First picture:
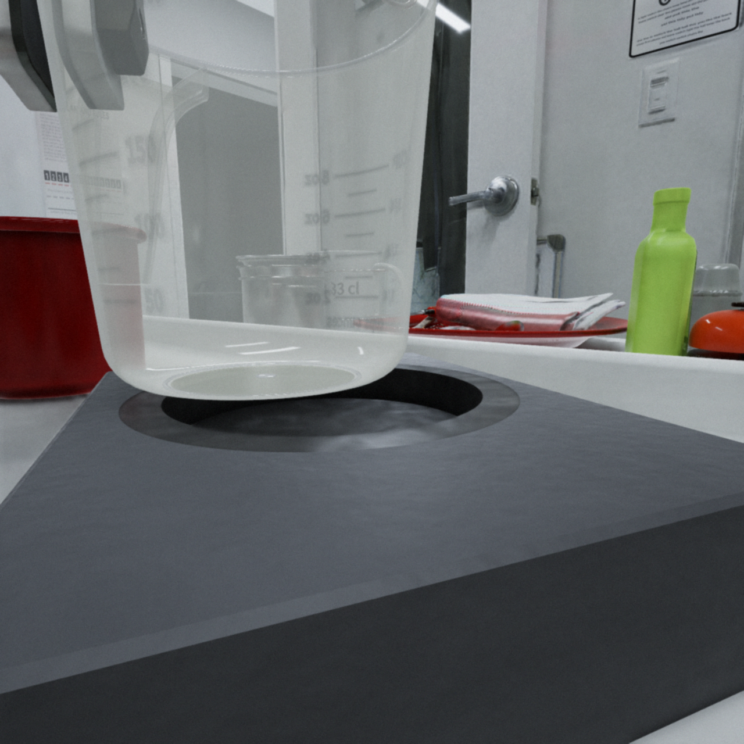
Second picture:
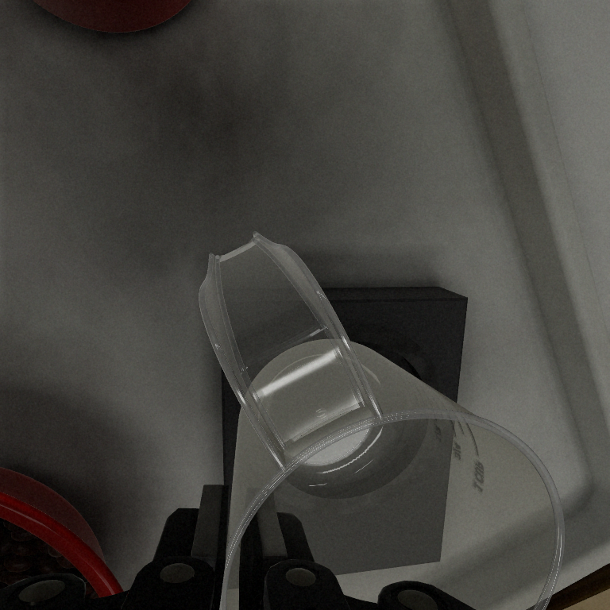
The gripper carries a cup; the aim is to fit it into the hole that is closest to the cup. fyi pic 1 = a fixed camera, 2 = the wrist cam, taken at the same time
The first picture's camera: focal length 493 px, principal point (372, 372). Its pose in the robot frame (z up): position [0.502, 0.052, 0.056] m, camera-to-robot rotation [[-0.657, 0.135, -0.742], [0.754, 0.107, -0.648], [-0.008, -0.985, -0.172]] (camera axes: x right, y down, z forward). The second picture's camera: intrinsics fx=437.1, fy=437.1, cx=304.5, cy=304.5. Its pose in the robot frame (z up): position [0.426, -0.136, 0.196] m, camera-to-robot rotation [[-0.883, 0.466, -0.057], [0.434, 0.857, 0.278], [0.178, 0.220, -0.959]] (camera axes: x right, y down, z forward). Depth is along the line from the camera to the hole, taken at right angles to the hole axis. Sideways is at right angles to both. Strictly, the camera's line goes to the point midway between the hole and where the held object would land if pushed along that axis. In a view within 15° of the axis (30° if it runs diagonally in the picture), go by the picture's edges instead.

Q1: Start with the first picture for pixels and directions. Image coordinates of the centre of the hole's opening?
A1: (326, 390)
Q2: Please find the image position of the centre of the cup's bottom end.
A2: (266, 380)
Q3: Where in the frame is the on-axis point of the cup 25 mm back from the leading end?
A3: (261, 274)
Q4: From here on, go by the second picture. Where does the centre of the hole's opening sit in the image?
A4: (349, 423)
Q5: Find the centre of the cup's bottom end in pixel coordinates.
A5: (320, 412)
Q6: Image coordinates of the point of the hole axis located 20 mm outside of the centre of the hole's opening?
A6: (363, 448)
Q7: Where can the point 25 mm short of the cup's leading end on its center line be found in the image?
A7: (336, 443)
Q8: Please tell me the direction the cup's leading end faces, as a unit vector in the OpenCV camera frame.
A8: [-0.18, -0.21, 0.96]
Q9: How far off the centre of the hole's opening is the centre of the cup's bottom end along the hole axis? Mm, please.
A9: 2.3 mm
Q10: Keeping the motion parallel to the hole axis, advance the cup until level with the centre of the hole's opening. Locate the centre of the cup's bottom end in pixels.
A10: (319, 409)
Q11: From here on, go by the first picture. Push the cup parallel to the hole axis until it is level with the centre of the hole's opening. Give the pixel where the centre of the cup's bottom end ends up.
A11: (266, 389)
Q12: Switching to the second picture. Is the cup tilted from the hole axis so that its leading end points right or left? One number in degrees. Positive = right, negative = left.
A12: -1
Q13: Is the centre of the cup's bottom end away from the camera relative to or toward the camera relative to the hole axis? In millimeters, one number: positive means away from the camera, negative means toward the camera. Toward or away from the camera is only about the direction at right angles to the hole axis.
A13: -12.3
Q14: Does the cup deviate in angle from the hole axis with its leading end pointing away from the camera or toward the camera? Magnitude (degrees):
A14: 1° away
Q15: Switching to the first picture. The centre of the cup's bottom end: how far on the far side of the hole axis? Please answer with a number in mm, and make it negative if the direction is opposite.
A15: 4.1
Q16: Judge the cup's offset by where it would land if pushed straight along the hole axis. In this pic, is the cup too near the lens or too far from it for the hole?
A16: Too far
